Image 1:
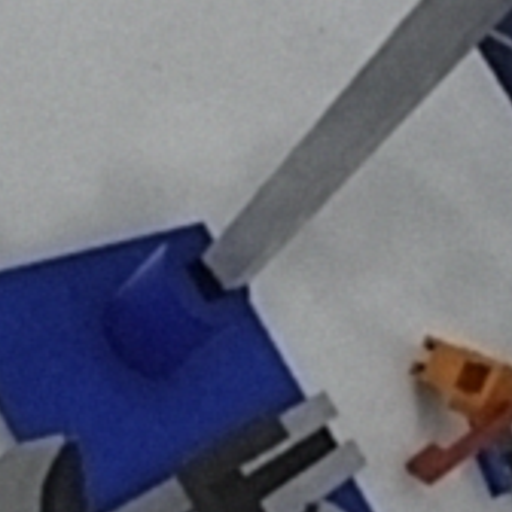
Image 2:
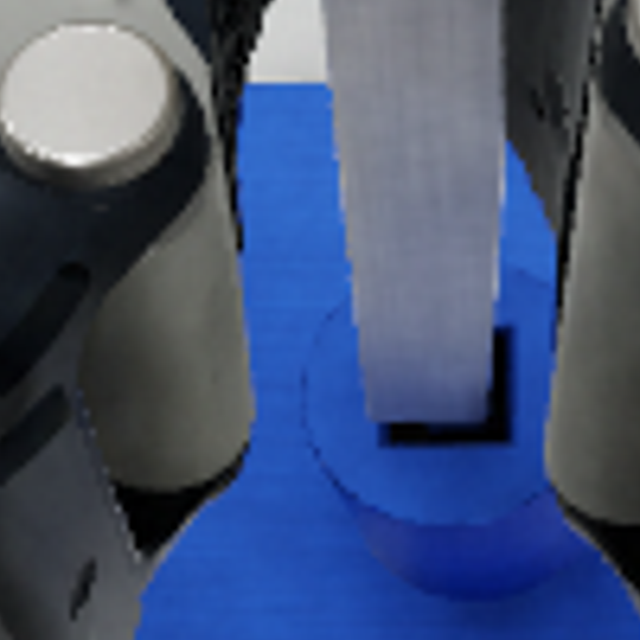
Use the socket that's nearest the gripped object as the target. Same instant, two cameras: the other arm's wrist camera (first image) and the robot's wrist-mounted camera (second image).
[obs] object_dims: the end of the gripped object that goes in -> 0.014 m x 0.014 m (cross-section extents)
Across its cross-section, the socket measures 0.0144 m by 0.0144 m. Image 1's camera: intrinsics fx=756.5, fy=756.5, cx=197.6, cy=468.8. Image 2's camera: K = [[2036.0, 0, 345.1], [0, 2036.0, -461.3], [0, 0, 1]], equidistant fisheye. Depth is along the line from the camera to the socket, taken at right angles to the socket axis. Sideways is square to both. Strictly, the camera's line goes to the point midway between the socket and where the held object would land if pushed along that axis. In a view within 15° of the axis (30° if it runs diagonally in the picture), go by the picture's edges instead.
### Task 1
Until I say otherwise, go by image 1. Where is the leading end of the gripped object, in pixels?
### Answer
(226, 270)

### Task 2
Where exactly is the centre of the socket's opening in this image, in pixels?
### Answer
(209, 277)

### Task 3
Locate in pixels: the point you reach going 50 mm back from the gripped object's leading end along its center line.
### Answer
(328, 156)

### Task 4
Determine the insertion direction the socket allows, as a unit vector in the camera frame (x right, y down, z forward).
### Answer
[-0.58, 0.34, 0.74]

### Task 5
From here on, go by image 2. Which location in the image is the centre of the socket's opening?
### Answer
(448, 386)

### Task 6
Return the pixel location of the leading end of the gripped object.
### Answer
(426, 367)

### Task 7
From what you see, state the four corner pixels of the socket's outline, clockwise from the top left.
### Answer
(388, 331), (511, 328), (510, 443), (383, 445)

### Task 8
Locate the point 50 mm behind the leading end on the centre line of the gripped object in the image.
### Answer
(423, 209)

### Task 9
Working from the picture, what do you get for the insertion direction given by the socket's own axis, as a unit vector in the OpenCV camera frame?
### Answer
[0.15, 0.68, 0.72]

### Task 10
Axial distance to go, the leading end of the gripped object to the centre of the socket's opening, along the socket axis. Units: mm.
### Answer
7.6 mm

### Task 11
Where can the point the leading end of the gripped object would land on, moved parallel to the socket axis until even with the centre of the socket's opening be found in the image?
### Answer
(433, 387)

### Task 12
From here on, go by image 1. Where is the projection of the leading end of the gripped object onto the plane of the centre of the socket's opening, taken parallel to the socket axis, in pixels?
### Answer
(212, 282)

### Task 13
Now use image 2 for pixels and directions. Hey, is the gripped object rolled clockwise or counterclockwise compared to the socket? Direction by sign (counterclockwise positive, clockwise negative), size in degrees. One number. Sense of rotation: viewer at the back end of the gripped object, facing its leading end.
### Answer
2

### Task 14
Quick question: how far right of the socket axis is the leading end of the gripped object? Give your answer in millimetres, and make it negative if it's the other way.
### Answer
-1.7

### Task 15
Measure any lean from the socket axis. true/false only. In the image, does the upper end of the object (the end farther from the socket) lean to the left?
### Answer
false

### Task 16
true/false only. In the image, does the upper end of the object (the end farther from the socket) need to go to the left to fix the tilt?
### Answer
true

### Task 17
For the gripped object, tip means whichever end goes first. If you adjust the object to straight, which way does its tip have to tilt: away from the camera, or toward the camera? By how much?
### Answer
Toward the camera, 4 degrees

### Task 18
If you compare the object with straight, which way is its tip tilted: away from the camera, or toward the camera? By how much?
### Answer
Away from the camera, 4 degrees
